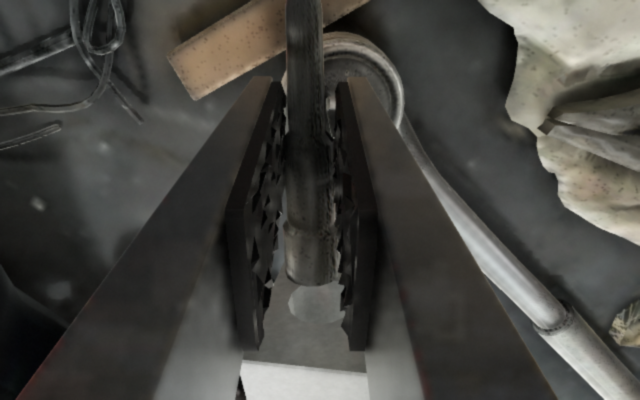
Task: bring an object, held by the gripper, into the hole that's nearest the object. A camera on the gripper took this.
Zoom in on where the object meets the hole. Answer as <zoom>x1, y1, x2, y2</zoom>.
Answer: <zoom>190, 60, 510, 380</zoom>
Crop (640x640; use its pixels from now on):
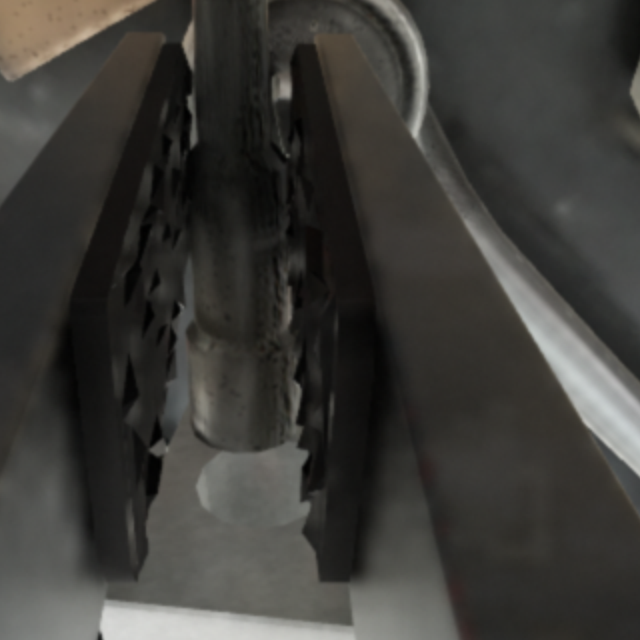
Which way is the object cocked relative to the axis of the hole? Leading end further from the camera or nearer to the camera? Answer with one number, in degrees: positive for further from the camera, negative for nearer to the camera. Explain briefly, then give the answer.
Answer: If it were straight, the object would be seen about 53° from end-on
It's seen about 53° from end-on
Its rear end leans 53 - 53 = 0°
=> 0
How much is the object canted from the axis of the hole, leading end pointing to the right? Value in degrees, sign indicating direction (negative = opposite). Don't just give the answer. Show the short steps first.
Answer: Leading end at (244, 421)
30 mm back along its center line: (237, 200)
If it were straight, that would be at (217, 200)
The difference has a component of 19.8 px to the right
At about 9.16 px/mm, that's 19.8 / 9.16 = 2.2 mm
Its rear end leans asin(2.2 / 30) = 4° that way, so its leading end points to the left
=> -4
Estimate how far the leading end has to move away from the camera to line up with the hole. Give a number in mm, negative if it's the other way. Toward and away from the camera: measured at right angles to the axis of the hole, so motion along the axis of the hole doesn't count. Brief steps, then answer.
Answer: Leading end at (244, 421), hole at (264, 480)
Gap along the axis ≈ 14.2 mm
Pushed straight in, it lands at (254, 507)
Its miss has a component of 25.3 px nearer to the camera
Scale that way ≈ 5.03 px/mm
Offset = 25.3 / 5.03 = 5.0 mm
=> 5.0
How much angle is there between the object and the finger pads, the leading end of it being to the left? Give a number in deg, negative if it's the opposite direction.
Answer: -1
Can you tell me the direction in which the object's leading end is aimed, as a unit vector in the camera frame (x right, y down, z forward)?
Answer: [0.02, 0.89, 0.46]
